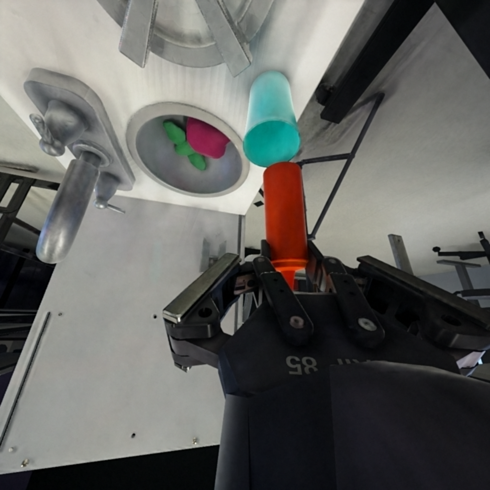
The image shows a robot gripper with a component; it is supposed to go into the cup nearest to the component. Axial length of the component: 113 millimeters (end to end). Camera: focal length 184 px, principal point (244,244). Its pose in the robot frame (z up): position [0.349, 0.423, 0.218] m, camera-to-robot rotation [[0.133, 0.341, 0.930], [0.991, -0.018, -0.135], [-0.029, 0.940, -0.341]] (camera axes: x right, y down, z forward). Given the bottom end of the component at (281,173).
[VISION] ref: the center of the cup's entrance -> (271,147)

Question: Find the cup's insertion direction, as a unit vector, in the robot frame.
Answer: [0.00, 0.00, -1.00]
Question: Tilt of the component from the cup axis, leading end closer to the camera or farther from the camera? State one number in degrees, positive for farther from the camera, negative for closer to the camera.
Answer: -7
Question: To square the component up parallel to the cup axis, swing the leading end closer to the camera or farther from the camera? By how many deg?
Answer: farther, 7°
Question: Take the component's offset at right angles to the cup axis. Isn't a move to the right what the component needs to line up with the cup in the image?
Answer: No
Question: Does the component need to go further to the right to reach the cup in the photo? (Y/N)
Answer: N
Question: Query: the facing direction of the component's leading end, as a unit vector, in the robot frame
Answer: [-0.12, -0.02, -0.99]
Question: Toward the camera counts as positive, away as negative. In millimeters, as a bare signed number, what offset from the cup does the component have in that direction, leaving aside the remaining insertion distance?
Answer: -25.6
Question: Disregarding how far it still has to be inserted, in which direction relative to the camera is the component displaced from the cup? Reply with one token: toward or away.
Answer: away
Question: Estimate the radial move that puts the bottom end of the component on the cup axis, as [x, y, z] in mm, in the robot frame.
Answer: [-25.1, -9.7, 0.0]
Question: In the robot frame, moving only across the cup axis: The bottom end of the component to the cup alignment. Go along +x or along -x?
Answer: -x
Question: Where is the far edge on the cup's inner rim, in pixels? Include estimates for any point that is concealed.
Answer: (272,167)
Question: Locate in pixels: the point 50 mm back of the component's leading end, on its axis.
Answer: (284,222)
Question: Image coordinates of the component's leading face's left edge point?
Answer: (262,175)
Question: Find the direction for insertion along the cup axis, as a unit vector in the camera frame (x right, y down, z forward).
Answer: [0.03, -0.94, 0.34]
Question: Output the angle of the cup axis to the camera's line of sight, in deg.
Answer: 42°
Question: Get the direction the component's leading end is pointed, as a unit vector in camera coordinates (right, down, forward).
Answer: [-0.01, -0.97, 0.23]
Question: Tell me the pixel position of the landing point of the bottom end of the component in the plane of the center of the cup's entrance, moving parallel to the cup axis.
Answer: (281,167)
